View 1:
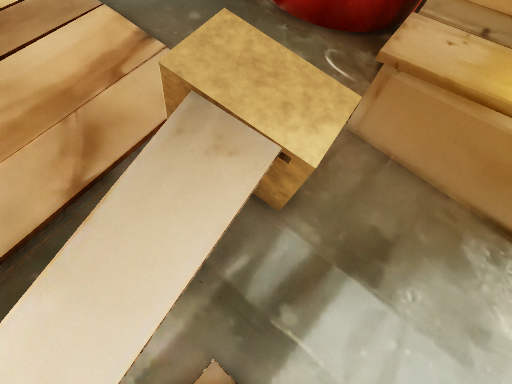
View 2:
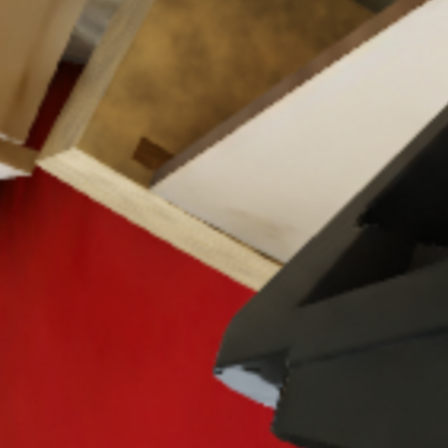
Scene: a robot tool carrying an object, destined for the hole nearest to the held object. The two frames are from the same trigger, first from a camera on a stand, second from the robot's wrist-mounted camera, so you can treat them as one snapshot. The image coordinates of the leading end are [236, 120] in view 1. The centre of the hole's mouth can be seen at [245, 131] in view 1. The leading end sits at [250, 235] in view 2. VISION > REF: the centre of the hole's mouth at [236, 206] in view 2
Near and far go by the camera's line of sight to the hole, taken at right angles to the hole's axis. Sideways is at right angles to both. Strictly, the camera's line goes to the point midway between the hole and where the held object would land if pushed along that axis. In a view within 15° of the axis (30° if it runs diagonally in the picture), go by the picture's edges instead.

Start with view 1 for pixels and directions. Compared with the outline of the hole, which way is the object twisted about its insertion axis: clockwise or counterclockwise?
It's twisted counterclockwise.
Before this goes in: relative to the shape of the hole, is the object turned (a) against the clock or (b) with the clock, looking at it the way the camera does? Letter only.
a
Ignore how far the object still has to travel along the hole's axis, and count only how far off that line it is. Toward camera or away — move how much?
2.5 mm away from the camera.
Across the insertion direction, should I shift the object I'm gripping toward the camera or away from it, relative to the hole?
I should shift it away from the camera.
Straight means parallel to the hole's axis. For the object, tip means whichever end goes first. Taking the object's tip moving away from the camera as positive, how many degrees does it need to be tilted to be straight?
9°
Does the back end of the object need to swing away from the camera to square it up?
No
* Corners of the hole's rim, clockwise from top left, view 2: [142, 135], [338, 251], [328, 272], [130, 158]
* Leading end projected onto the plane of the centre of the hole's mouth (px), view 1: [237, 119]
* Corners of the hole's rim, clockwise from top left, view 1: [202, 97], [291, 158], [288, 163], [202, 105]
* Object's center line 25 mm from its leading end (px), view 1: [207, 160]
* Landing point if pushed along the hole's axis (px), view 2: [250, 235]
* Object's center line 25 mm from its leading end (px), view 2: [293, 213]
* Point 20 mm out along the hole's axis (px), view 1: [222, 158]
